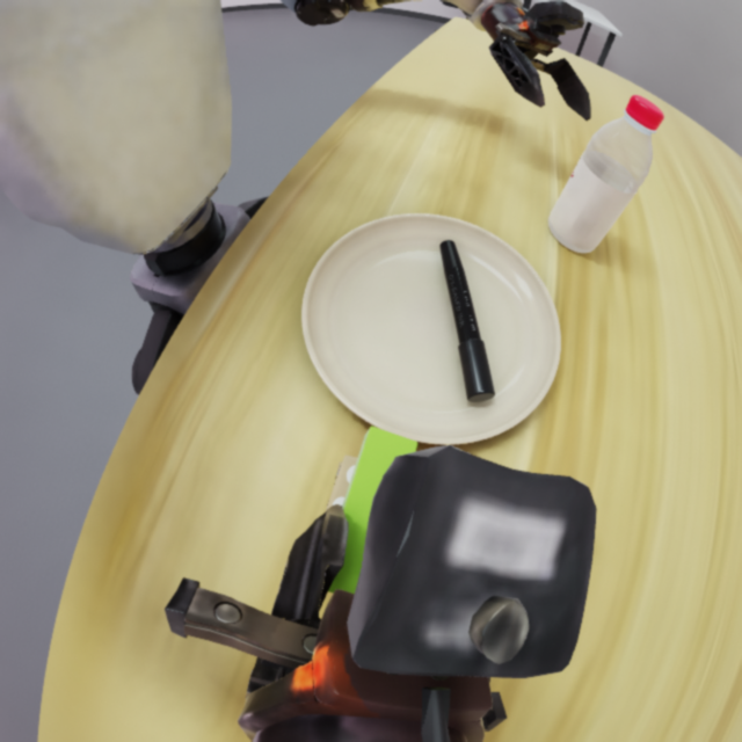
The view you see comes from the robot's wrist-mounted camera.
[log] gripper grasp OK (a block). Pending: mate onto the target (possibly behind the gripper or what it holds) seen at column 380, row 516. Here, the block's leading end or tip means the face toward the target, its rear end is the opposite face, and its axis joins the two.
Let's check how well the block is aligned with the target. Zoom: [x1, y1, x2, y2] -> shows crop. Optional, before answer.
[220, 410, 500, 690]
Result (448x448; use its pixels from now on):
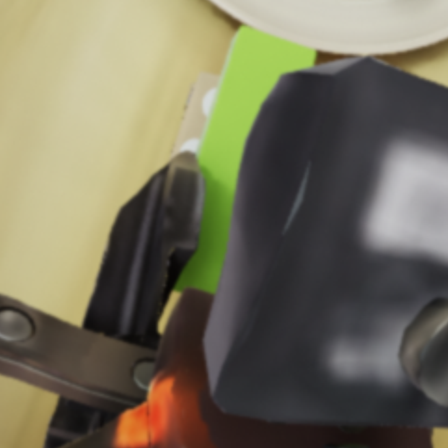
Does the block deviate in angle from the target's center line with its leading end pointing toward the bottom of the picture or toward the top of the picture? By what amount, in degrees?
down, 4 degrees
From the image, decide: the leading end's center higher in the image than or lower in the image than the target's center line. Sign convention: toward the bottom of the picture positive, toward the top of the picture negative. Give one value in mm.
-1
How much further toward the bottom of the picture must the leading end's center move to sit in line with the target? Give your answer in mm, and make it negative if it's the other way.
1
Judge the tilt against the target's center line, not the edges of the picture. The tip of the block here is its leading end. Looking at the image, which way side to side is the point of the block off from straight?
Left
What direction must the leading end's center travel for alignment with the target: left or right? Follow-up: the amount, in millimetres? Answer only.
right, 8 mm
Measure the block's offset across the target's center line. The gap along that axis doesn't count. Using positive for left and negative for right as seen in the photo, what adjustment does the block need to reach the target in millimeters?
-8 mm
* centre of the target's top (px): [257, 170]
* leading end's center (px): [233, 167]
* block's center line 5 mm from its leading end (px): [237, 166]
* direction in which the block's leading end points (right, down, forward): [-0.20, 0.44, 0.88]
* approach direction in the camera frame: [-0.04, 0.38, 0.92]
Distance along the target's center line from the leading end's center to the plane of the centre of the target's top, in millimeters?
Unclear from nearly end-on: probably 7 to 27 mm. A look from the side would help.
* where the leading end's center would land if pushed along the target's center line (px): [231, 167]
